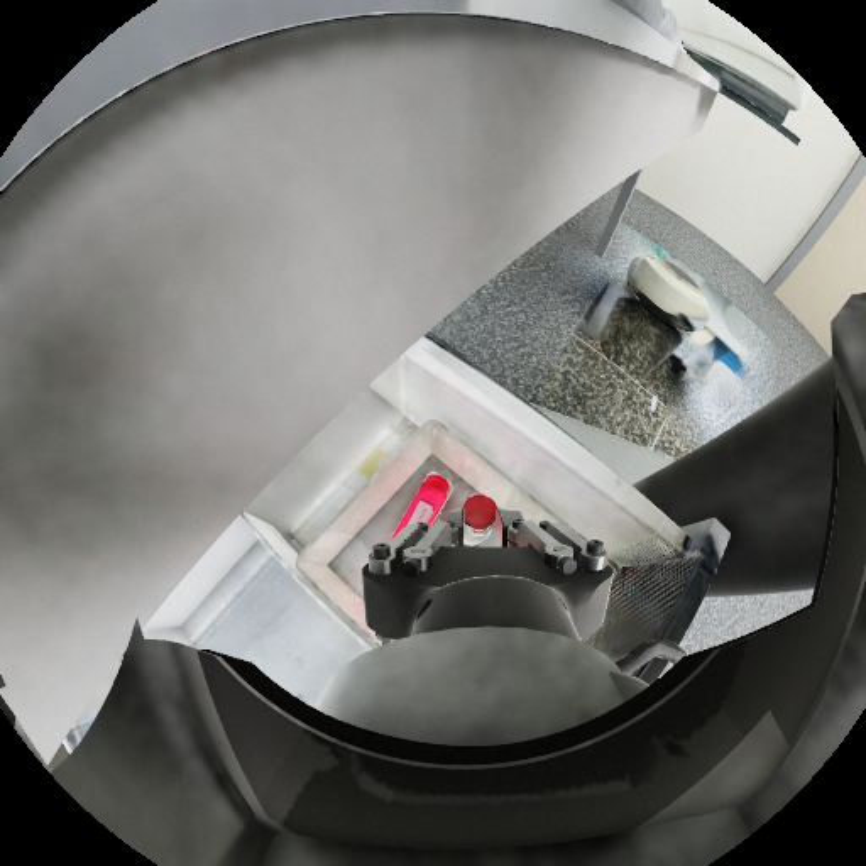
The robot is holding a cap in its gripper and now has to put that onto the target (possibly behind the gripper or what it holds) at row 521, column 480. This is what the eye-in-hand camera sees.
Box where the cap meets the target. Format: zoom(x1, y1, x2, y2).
zoom(380, 420, 550, 590)
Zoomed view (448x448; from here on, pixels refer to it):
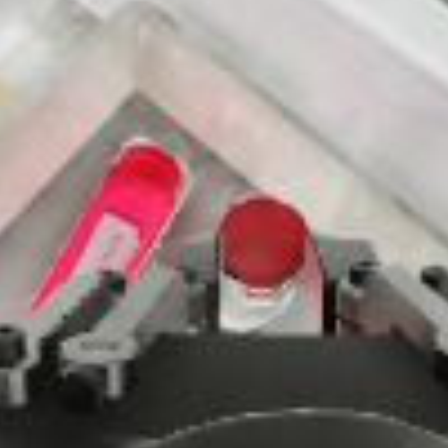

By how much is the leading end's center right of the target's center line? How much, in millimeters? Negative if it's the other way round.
-1.5

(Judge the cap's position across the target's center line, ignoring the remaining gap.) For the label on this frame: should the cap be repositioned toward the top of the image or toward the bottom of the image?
Bottom

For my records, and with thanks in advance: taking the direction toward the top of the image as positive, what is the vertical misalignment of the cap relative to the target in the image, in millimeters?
+5.2 mm

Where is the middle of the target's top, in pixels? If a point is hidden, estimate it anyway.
[265, 268]

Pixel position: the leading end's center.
[260, 246]

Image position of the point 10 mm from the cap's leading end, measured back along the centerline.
[261, 242]

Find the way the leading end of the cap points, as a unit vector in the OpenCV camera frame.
[0.09, 0.33, 0.94]

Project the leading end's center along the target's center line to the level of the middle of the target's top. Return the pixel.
[258, 248]

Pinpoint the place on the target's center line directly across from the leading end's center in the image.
[266, 266]
